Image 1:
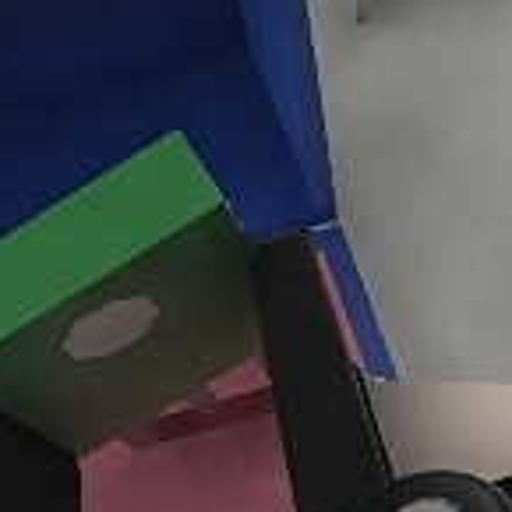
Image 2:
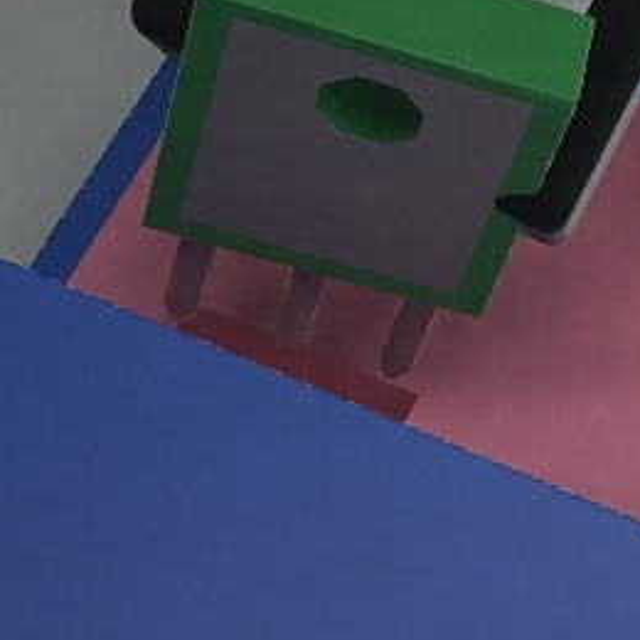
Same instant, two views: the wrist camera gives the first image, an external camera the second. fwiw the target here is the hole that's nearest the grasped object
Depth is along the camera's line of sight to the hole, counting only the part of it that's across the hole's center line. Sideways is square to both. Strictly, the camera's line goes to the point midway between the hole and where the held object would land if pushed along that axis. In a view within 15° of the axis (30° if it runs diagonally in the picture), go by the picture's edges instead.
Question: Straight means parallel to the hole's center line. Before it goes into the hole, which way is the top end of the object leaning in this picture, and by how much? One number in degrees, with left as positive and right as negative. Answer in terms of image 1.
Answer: 8°

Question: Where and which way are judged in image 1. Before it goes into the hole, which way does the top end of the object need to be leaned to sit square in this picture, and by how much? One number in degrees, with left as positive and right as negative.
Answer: -8°

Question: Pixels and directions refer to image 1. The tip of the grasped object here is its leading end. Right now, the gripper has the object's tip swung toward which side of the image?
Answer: Right

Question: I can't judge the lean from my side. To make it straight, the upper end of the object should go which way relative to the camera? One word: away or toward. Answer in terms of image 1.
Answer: away

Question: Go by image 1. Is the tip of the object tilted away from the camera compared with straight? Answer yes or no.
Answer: yes

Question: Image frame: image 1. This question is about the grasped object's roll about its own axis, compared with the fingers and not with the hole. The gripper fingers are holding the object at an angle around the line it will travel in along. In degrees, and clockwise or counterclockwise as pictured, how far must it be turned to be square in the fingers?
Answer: 14 degrees, clockwise

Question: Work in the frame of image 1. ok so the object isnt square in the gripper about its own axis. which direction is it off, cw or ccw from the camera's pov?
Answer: ccw

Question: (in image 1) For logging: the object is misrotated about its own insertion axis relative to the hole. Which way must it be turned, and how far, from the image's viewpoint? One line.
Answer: clockwise 13 degrees

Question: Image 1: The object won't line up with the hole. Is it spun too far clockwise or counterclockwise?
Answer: It's spun 13° too far counterclockwise.

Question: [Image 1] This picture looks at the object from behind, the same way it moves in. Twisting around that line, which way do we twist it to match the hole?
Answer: Clockwise.
